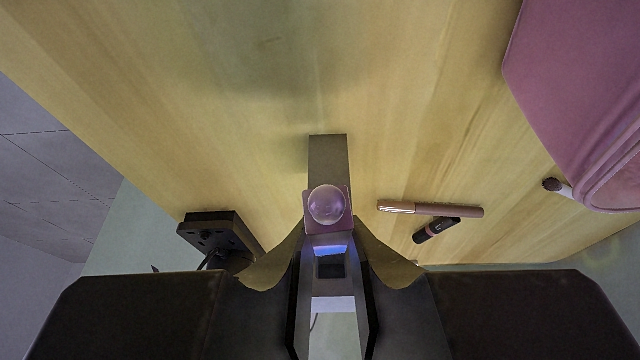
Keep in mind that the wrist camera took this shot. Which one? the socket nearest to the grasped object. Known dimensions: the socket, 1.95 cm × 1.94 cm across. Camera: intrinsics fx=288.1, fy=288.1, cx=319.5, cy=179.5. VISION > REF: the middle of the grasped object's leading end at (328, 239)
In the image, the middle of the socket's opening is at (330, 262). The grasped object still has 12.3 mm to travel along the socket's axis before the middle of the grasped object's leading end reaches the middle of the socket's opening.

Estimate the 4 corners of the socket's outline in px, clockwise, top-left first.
(315, 248), (345, 247), (347, 278), (315, 278)

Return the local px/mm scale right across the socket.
1.6

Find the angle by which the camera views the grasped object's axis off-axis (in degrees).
10

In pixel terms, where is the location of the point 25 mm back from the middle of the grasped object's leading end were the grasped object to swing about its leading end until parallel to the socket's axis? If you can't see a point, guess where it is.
(327, 221)

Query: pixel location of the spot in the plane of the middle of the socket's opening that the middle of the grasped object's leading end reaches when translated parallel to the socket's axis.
(329, 246)

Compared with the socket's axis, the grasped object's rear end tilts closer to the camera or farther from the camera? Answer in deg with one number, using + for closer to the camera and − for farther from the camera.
12

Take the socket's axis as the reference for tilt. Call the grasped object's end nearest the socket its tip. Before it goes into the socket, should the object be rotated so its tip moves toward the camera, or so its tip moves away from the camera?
It should be rotated so its tip moves toward the camera.

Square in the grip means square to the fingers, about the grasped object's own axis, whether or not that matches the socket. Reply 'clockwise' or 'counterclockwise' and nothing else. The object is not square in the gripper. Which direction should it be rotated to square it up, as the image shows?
clockwise

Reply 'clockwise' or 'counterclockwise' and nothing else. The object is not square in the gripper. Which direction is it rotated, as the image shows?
counterclockwise

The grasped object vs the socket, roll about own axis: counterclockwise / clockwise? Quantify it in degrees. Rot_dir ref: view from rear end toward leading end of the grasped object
6 degrees counterclockwise

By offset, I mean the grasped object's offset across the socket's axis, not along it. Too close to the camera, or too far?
Too far.

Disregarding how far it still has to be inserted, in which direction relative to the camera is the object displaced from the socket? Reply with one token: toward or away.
away
